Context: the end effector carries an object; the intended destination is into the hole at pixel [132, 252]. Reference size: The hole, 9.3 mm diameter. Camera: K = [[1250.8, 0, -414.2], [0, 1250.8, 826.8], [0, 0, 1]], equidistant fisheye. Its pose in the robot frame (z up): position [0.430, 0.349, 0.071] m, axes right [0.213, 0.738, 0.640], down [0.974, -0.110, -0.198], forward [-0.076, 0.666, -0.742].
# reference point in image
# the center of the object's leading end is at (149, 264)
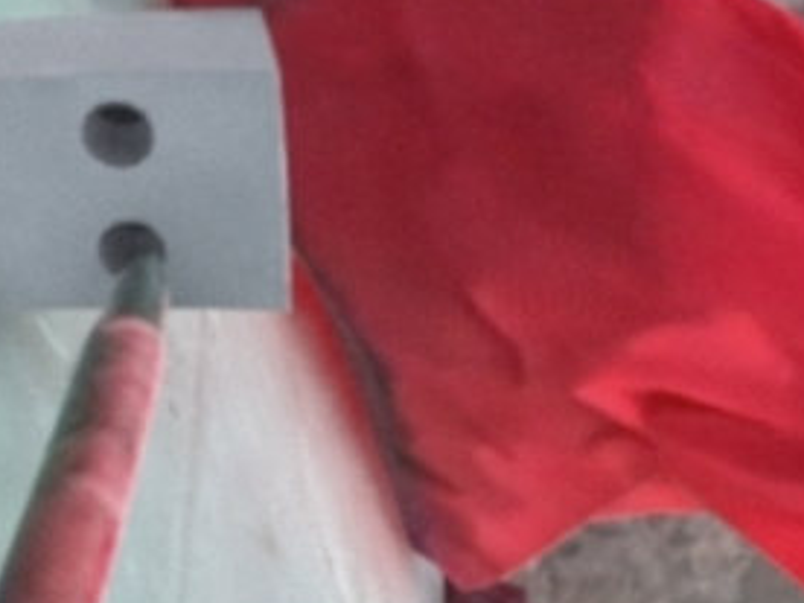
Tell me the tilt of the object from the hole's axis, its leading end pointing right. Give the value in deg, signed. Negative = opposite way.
6
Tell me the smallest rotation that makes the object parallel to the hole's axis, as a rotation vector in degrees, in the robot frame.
[-3, -3, 5]
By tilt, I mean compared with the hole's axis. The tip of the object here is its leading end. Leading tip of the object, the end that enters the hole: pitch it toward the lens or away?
Toward the lens
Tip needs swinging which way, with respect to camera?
Toward the camera.
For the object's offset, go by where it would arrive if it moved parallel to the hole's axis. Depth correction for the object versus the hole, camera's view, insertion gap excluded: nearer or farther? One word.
farther
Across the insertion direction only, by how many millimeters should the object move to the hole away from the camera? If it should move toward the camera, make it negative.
+7.9 mm
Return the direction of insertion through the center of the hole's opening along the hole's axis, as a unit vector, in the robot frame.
[-0.72, 0.70, 0.00]
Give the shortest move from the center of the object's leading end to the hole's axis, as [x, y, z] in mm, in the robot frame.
[3.7, 3.8, -6.3]
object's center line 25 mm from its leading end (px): (120, 364)
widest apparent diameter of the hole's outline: 71 px
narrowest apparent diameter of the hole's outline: 60 px
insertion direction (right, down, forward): [0.36, -0.78, 0.52]
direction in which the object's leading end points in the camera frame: [0.46, -0.73, 0.50]
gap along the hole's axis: 18.6 mm
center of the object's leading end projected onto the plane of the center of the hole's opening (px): (151, 200)
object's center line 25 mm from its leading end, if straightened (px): (144, 374)
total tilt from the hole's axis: 6°
